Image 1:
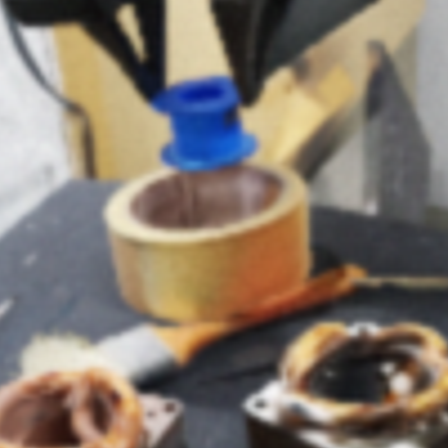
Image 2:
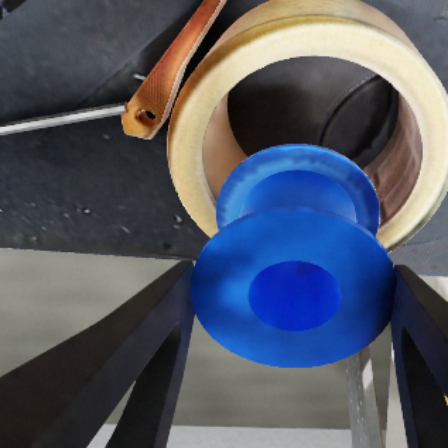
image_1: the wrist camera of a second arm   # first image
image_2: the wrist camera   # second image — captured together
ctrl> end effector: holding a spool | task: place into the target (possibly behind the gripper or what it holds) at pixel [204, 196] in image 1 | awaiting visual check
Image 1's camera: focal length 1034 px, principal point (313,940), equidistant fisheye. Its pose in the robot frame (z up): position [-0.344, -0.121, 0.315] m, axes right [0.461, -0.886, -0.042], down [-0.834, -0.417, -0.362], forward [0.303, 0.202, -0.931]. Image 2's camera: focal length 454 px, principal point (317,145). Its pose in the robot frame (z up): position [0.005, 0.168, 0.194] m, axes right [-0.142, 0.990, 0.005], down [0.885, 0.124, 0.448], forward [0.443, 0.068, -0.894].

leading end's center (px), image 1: (209,150)
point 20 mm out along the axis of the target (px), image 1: (200,164)
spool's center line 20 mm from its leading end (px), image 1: (204,117)
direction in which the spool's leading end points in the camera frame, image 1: [0.06, 0.36, 0.93]
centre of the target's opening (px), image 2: (313,164)
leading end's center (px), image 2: (298,216)
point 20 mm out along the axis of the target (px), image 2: (312,194)
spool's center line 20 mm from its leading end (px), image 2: (296,259)
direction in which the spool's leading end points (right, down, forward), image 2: [-0.02, -0.44, 0.90]
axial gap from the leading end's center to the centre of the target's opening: 2.7 cm
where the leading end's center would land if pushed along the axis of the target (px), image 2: (301,171)
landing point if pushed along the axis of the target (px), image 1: (214,194)

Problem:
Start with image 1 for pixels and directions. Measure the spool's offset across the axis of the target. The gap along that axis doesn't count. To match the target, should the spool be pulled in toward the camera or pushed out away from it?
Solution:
Pulled in

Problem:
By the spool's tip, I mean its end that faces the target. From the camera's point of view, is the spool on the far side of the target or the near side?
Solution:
The far side

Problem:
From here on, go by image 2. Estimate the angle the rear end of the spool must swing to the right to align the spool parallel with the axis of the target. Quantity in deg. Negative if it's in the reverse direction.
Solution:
-0.7
